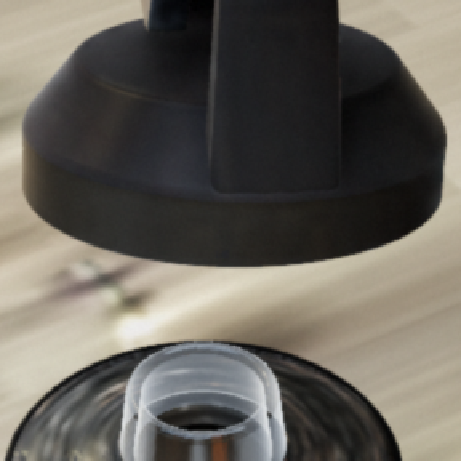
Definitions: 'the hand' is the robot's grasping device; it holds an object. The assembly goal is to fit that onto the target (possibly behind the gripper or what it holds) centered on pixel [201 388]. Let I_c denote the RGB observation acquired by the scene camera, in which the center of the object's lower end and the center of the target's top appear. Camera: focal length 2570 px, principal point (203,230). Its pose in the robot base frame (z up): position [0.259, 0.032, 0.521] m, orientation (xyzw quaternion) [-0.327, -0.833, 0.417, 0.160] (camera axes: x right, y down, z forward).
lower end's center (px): (232,186)
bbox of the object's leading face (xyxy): [22, 115, 441, 268]
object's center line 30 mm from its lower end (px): (236,28)
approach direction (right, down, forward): [0.01, 0.80, 0.60]
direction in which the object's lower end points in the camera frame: [-0.02, 0.93, 0.38]
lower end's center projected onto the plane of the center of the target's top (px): (232,326)
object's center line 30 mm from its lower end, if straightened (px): (232,47)
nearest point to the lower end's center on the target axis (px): (200,246)
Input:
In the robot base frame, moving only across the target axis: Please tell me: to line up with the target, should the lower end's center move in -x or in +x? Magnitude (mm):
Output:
+x, 16.5 mm
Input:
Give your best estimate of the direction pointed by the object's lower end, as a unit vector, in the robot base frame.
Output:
[0.19, 0.17, -0.97]
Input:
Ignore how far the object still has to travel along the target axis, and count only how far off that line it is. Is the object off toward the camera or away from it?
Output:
away
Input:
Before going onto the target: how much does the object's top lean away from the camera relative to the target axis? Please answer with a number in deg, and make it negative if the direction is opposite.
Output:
15
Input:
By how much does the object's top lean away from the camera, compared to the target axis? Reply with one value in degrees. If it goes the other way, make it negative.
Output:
15
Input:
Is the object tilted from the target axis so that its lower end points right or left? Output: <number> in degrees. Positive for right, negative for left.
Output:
-1
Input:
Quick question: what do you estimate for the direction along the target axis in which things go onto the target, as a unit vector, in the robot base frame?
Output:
[0.00, 0.00, -1.00]
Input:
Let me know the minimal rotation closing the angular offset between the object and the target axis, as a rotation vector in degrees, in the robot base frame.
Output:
[-10, 11, 0]
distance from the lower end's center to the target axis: 18.9 mm
